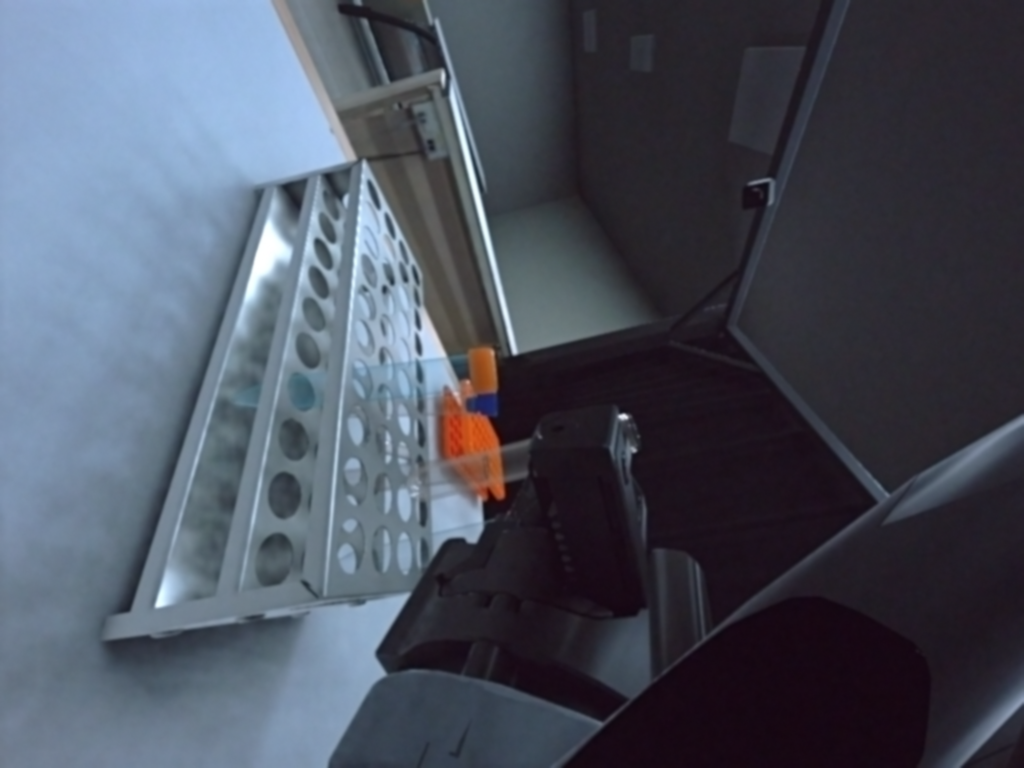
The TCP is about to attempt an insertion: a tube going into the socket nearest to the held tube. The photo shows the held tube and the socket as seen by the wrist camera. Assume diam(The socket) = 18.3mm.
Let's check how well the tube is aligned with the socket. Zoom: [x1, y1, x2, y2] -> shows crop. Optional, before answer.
[330, 400, 530, 600]
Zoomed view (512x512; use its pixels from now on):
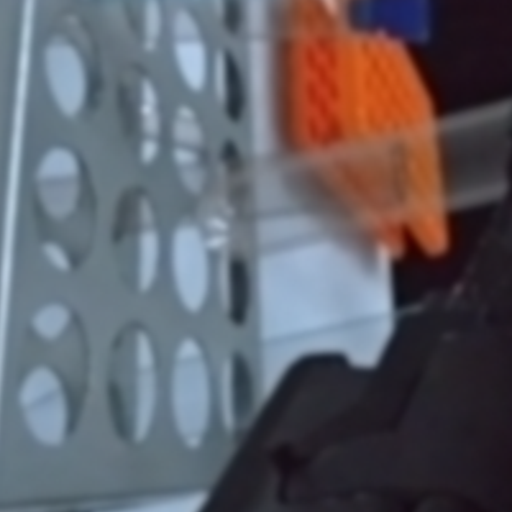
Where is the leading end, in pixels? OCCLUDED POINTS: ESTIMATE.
[201, 224]
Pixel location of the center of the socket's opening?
[137, 238]
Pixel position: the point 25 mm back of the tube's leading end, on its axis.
[337, 191]
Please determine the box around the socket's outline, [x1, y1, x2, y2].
[111, 185, 161, 293]
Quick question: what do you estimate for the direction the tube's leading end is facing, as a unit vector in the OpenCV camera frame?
[-0.96, 0.27, 0.13]
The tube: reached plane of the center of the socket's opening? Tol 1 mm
no
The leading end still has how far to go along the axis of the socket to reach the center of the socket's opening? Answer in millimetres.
12.4 mm
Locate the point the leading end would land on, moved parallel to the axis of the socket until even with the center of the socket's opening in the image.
[133, 237]
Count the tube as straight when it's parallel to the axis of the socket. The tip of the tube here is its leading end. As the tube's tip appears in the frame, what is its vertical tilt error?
Tip tilted down
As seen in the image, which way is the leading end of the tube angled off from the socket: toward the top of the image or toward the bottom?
bottom
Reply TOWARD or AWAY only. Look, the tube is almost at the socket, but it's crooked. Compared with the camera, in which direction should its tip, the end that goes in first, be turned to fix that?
TOWARD
